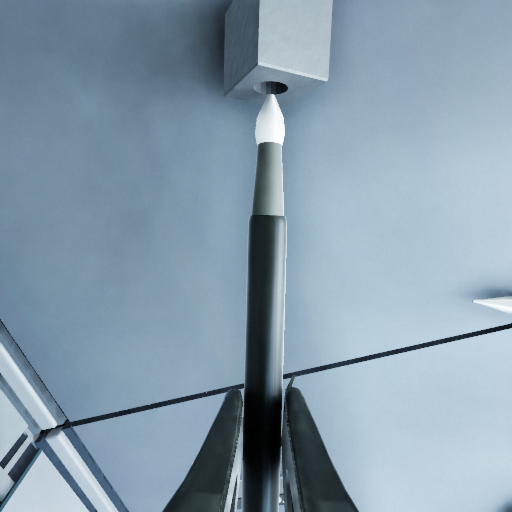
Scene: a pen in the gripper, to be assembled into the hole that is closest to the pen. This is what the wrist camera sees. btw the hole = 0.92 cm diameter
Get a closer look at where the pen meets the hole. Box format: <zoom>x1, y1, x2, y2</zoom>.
<zoom>200, 40, 350, 190</zoom>
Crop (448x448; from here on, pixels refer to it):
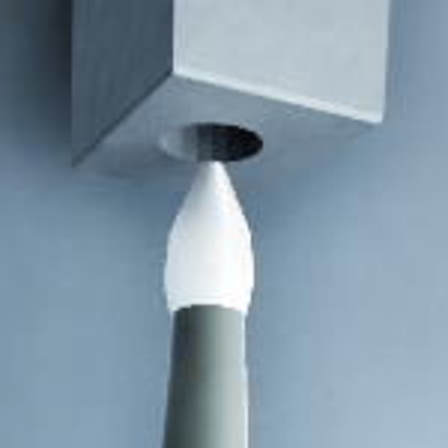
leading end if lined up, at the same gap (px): (211, 167)
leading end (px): (211, 166)
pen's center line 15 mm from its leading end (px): (207, 337)
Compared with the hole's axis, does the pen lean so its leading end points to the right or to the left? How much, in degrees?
1 degree left
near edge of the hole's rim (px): (212, 123)
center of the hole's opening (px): (211, 144)
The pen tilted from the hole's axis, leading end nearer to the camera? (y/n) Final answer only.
no
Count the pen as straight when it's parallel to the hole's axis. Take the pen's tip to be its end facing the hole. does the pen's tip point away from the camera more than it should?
yes
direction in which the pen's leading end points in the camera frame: [0.02, -1.00, -0.06]
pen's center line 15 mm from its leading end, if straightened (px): (205, 339)
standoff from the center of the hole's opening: 2.0 mm
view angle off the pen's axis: 67 degrees
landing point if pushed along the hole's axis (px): (212, 143)
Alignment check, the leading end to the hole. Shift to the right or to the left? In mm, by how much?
0.1 mm left
